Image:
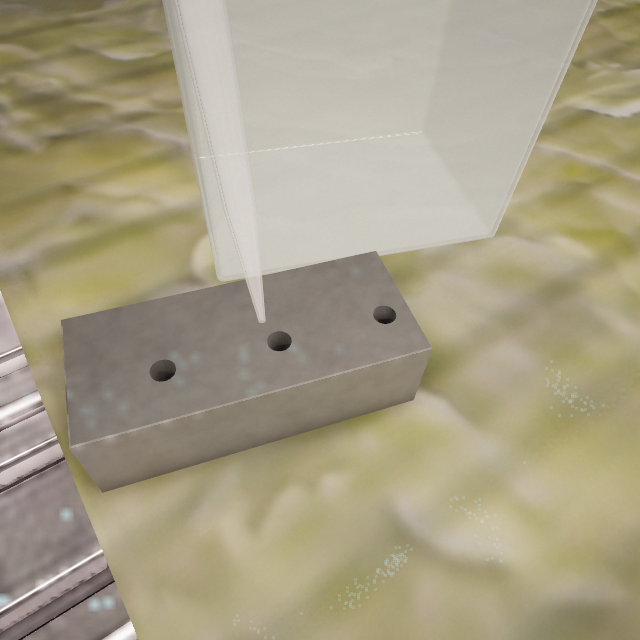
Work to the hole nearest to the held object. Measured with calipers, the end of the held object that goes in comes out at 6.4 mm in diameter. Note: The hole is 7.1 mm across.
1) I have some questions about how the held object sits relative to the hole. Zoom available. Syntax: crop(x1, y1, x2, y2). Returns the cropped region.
crop(180, 220, 340, 380)
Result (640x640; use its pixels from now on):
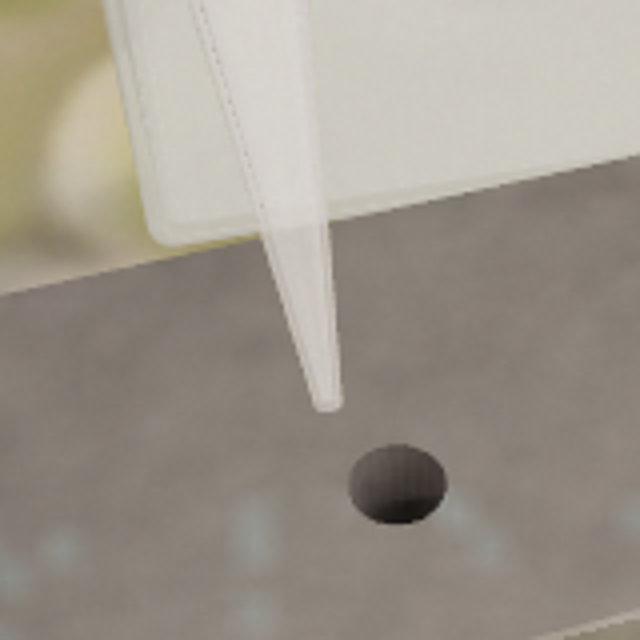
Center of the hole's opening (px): [397, 484]
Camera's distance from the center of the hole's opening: 15.4 cm
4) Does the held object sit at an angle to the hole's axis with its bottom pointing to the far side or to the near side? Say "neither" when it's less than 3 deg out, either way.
Near side
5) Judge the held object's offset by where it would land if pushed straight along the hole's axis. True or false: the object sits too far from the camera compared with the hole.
True
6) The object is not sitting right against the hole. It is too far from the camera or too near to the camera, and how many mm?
Too far from the camera, by 7.3 mm.
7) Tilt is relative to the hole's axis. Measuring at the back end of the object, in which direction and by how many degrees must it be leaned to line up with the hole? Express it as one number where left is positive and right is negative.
-6°
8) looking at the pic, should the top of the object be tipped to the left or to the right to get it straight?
right
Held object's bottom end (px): [328, 404]
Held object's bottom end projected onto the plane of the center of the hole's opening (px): [328, 407]
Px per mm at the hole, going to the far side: 11.3
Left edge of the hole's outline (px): [347, 486]
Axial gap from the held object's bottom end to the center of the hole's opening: 0.3 mm
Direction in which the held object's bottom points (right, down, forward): [0.09, 0.80, 0.59]
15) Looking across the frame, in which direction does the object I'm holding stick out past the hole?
To the left.
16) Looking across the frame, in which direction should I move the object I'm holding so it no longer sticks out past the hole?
To the right.
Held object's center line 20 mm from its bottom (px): [282, 169]
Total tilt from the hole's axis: 17 deg
